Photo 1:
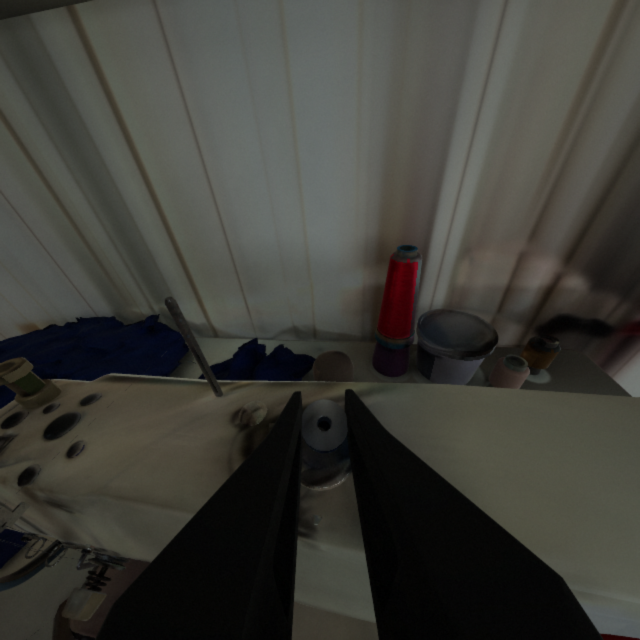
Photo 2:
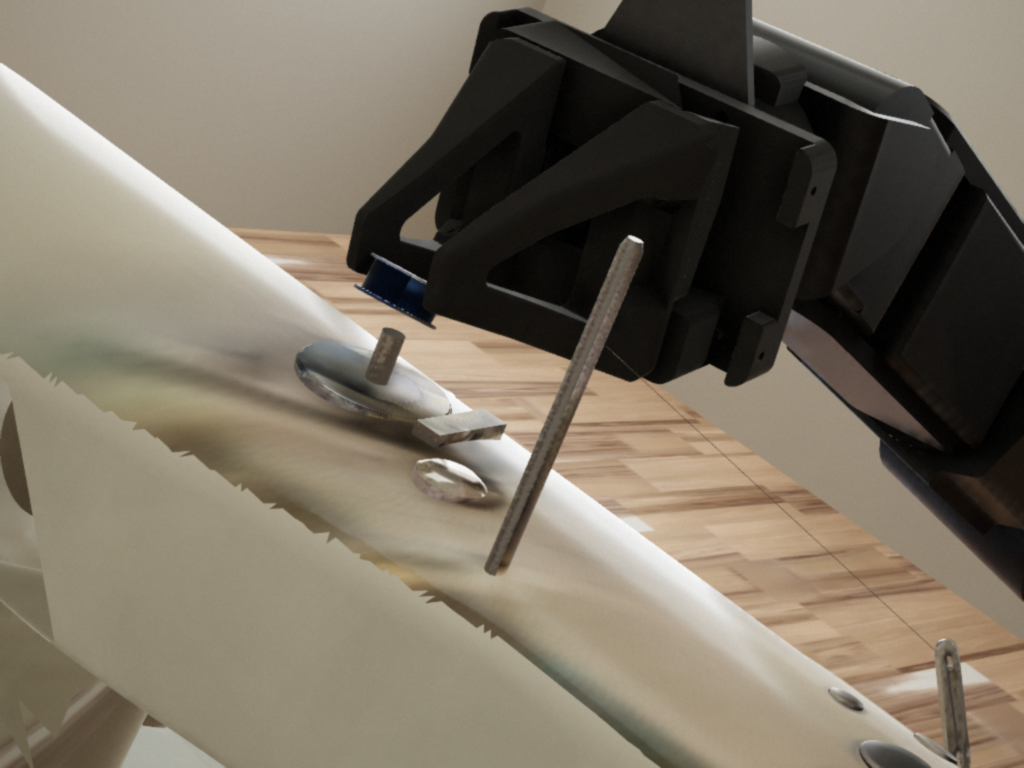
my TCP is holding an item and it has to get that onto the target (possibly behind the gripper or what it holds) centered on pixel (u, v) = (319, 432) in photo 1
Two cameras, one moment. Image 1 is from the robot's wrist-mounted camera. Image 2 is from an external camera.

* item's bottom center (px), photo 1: [324, 427]
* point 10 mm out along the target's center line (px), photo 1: [317, 421]
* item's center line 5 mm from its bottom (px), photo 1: [324, 425]
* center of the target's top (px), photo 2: [394, 333]
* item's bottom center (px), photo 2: [394, 308]
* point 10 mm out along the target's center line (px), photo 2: [409, 294]
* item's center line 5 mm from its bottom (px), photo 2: [404, 288]
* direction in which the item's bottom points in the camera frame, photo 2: [-0.47, 0.88, 0.02]
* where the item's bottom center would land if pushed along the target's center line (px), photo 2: [386, 327]
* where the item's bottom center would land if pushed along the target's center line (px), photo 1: [324, 433]
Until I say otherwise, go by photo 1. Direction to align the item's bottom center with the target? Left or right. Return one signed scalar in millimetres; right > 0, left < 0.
-2.5
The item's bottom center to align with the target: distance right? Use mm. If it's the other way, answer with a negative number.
-2.5
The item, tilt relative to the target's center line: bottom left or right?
left
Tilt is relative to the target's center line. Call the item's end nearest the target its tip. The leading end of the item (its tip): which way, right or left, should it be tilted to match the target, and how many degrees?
Right, 2°
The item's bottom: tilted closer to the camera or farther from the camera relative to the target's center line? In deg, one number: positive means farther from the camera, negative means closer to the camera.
19
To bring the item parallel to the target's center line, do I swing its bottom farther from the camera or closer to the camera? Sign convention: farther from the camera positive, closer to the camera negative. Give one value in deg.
-19
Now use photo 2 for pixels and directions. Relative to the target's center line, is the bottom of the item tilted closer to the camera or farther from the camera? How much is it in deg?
17 degrees closer
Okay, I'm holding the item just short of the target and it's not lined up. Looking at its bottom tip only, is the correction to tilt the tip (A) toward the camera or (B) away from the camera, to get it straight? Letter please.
B
